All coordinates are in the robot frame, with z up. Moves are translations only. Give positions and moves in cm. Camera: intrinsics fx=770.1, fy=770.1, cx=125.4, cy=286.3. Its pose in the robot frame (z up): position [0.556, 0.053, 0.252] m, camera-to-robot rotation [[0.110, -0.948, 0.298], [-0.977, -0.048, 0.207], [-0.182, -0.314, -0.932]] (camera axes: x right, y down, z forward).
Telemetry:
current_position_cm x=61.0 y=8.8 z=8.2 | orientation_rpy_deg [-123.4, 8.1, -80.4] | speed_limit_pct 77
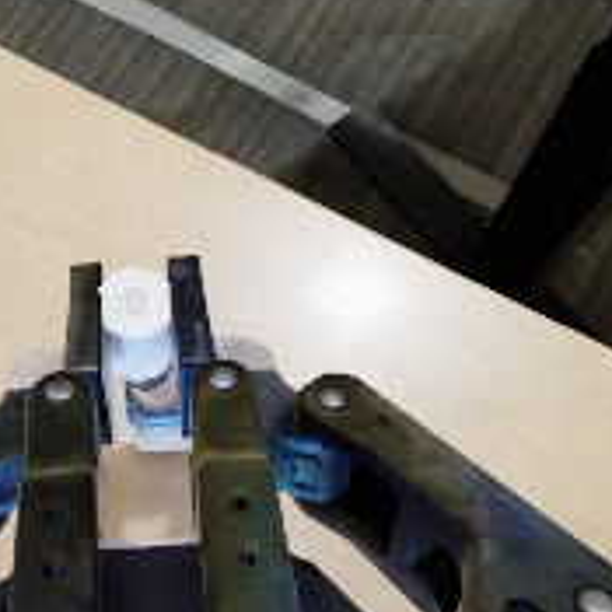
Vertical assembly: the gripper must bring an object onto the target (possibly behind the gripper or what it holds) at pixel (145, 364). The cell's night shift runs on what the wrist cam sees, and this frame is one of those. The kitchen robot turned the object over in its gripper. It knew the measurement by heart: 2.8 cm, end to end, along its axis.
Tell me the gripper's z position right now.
8.2 cm
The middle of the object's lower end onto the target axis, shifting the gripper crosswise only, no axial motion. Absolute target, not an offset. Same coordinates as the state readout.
x=60.6 y=8.7 z=8.2
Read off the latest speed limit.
77%
